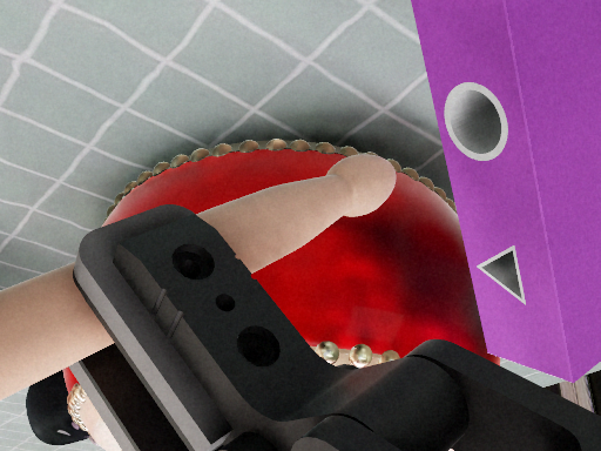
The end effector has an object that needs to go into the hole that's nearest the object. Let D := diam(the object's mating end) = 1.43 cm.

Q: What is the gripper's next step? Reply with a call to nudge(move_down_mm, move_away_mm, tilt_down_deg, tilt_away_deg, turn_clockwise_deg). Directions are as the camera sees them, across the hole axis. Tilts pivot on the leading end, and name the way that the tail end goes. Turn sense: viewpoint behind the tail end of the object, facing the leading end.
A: nudge(-2.3, 0.0, 1, 14, 0)
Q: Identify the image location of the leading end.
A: (386, 172)
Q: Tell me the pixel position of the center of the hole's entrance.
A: (474, 122)
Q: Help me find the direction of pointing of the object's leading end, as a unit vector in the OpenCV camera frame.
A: [0.68, -0.32, 0.66]
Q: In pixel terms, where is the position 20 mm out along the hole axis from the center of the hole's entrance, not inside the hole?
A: (422, 146)
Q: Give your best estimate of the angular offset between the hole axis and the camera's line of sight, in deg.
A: 46 degrees
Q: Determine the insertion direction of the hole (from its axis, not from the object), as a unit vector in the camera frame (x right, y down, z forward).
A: [0.80, -0.38, 0.46]
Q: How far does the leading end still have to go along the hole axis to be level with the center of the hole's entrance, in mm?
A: 33.7 mm
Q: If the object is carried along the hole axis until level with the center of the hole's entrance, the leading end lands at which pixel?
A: (478, 130)
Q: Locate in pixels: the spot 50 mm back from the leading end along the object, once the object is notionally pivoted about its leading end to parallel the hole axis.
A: (213, 252)
